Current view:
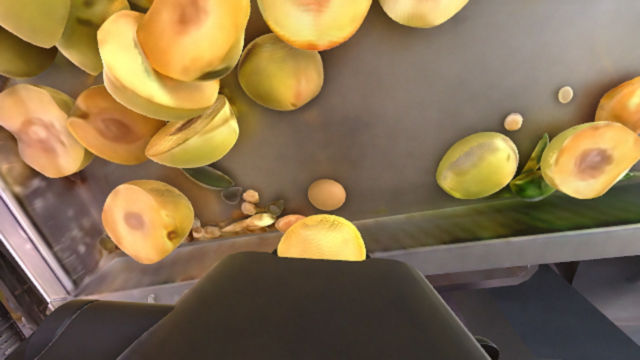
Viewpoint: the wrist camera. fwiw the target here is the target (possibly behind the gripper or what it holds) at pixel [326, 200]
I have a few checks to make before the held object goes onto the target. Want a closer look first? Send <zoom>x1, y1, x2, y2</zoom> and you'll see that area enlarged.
<zoom>230, 190, 380, 340</zoom>
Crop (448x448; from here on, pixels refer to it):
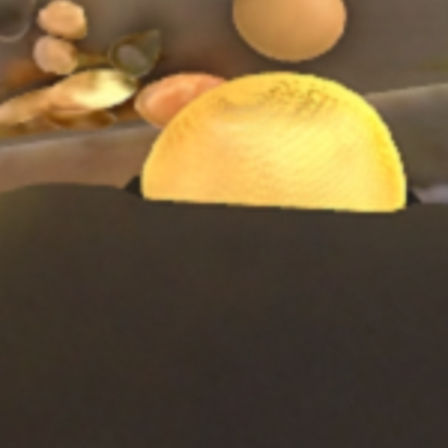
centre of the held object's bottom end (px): (277, 205)
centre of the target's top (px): (287, 31)
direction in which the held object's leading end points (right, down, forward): [0.04, -0.30, 0.95]
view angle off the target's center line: 27 degrees
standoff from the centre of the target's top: 63 mm
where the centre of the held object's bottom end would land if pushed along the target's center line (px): (288, 59)

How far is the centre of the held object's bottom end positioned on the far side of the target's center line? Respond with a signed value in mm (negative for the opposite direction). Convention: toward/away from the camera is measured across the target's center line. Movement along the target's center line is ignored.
9

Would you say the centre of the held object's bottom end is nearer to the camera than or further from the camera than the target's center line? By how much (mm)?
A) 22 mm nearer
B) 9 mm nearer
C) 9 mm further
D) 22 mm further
C

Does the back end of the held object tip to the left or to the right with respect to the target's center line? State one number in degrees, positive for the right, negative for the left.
1

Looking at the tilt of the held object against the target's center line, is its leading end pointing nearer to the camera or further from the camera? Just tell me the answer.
further
